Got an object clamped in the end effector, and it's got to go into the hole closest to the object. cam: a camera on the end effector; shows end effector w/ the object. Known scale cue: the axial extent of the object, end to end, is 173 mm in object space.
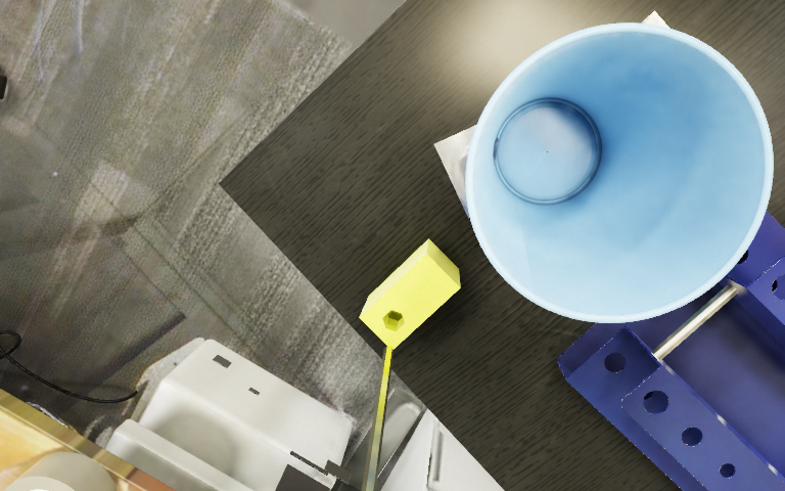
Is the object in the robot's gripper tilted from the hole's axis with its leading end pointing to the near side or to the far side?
near side

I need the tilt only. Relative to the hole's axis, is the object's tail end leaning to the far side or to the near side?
far side

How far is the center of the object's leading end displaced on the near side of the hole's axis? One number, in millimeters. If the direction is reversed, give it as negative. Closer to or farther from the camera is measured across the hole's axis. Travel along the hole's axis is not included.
-8.6

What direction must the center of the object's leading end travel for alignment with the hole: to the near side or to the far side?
near side

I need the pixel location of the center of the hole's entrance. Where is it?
[393, 320]

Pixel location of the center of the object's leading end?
[388, 348]

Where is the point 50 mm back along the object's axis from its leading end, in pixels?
[376, 411]

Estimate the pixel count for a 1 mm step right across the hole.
2.1

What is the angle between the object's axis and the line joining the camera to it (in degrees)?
29°

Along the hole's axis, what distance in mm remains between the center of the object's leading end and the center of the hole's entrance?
15.5 mm

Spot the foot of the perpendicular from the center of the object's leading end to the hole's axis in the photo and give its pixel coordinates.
[390, 331]

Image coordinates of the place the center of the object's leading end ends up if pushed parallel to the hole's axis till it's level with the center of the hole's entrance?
[391, 337]
